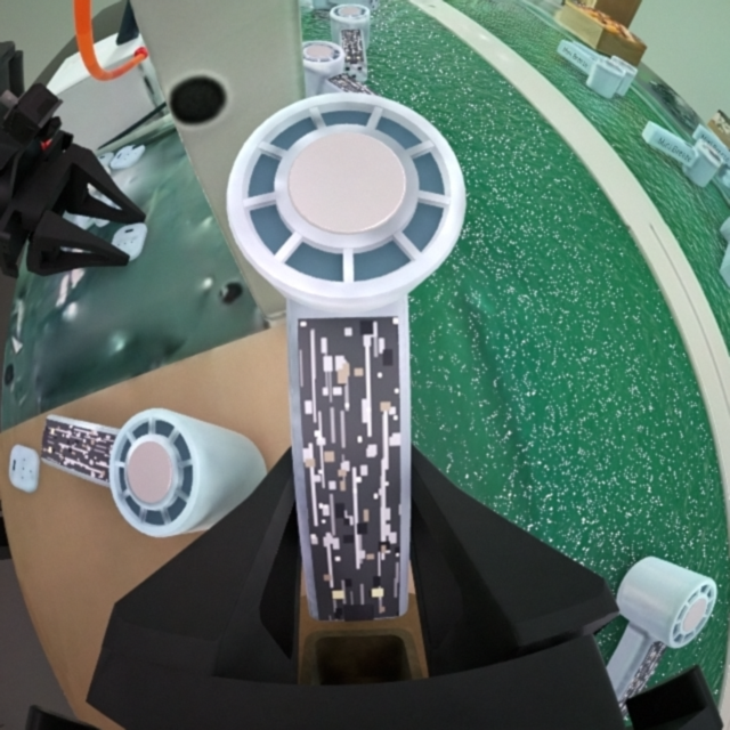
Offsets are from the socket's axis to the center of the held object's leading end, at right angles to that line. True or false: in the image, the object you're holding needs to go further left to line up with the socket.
False
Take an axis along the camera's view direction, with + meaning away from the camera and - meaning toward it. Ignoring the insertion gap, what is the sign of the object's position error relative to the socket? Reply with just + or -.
+
